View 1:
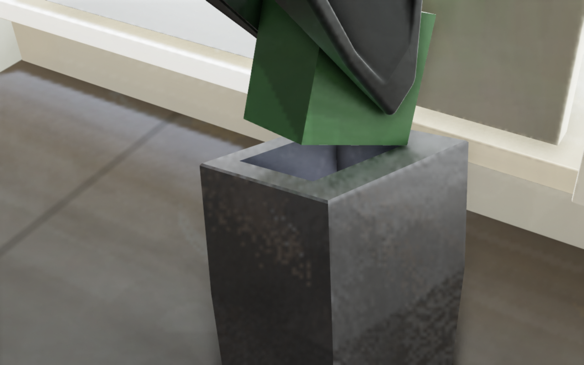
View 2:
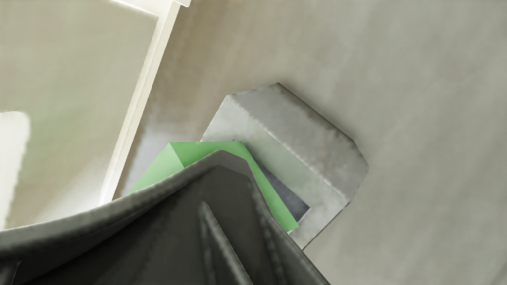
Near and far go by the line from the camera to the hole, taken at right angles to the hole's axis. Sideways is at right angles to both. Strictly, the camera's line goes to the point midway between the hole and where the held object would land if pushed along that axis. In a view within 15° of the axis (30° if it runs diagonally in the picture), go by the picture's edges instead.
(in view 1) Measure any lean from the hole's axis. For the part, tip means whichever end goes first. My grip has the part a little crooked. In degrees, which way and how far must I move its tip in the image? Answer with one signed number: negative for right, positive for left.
-13°
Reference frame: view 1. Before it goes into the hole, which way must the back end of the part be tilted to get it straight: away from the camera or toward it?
The back end must be tilted 5° toward the camera.
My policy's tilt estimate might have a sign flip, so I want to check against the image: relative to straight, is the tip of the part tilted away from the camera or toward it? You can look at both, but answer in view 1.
The tip is tilted toward the camera.
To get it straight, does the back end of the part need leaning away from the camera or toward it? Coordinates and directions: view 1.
Toward the camera
